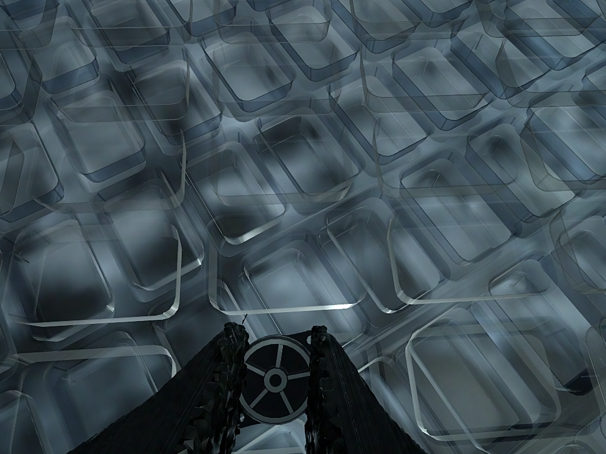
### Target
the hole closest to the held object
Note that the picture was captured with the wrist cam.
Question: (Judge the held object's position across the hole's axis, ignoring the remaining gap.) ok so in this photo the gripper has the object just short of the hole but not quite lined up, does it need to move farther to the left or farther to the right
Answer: farther to the right
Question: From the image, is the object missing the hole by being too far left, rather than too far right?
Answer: Yes
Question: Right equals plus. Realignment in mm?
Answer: 4.3 mm
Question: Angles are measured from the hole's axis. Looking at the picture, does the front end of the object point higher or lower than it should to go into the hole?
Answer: higher
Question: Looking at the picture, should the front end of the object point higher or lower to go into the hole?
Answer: lower
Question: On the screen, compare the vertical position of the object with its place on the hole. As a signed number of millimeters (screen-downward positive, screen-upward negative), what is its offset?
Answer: -3.0 mm
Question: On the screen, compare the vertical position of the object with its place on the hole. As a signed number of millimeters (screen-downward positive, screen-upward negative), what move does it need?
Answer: +3.0 mm
